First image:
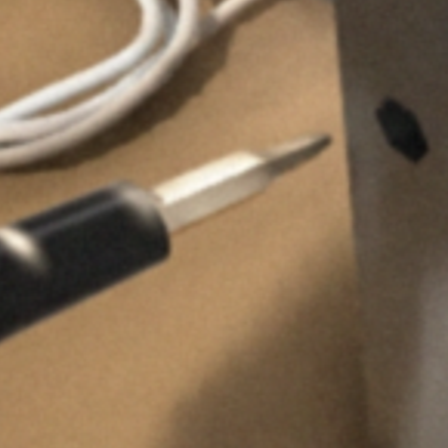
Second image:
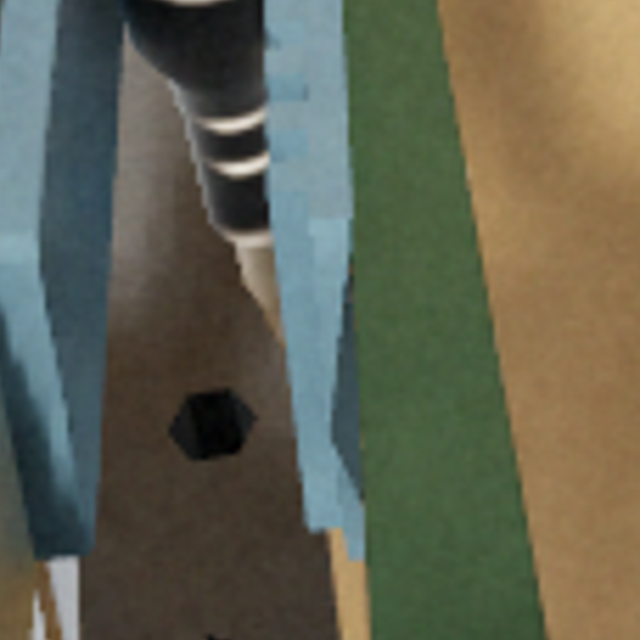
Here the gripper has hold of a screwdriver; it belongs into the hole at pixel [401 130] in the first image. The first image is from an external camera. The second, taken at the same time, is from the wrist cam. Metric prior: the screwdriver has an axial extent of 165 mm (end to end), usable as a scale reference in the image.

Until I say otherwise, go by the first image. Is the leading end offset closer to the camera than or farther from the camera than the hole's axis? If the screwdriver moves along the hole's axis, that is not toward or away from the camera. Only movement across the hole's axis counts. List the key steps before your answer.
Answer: The first image: leading end at [329, 138], hole at [401, 130]
The second image: leading end at [288, 345], hole at [211, 424]
Let g be the gap along the axis, d the offset away from the first image's camera, and s the offset downward in the first image
s ≈ -2.8 mm
In the first image it looks 5.6 mm out along the axis: 0.87 g + 0.49 d + 0.01 s = 5.6
In the second image it looks 6.7 mm across the axis (right is positive): 0.69 d - 0.72 s = 6.7
Solving: g = 2.6 mm, d = 6.8 mm
Answer: Farther
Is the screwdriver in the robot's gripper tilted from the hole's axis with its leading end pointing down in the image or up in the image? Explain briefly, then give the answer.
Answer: Leading end at [329, 138]
20 mm back along its center line: [122, 230]
If it were straight, that would be at [129, 265]
The difference has a component of 33.0 px up in the image
At about 13.57 px/mm, that's 33.0 / 13.57 = 2.4 mm
Its back end leans asin(2.4 / 20) = 7° that way, so its leading end points down in the image
Answer: Down
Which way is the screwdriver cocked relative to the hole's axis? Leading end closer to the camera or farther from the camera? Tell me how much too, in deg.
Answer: Farther, 9°
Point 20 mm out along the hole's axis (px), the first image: [205, 260]
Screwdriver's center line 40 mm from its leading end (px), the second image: [216, 11]
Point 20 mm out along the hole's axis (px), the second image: [167, 227]
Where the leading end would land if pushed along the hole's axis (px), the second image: [292, 370]
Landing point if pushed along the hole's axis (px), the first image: [351, 124]
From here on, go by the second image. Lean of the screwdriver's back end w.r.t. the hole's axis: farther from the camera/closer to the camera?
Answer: Closer
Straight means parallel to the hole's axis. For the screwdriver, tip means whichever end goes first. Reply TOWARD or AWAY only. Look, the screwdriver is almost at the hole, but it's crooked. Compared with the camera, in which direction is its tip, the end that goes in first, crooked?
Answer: AWAY
